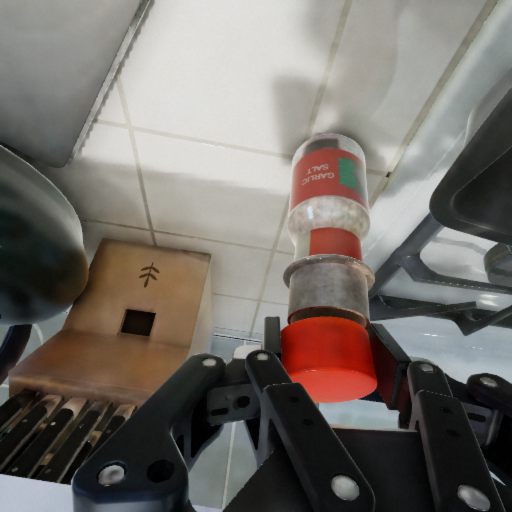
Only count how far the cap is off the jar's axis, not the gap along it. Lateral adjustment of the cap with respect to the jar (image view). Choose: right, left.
Right

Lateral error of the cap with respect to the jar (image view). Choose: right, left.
Left

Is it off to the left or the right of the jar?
left

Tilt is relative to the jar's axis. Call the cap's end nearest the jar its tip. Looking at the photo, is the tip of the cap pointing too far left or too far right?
It's pointing too far left.

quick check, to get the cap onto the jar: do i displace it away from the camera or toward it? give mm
toward the camera, 8 mm

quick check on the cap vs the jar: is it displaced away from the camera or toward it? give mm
away from the camera, 8 mm

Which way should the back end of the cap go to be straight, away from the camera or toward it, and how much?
Away from the camera, 6.3 degrees.

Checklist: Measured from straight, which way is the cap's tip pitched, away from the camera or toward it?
The tip is pitched 6.3° away from the camera.

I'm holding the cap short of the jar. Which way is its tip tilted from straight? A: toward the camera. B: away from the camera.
B
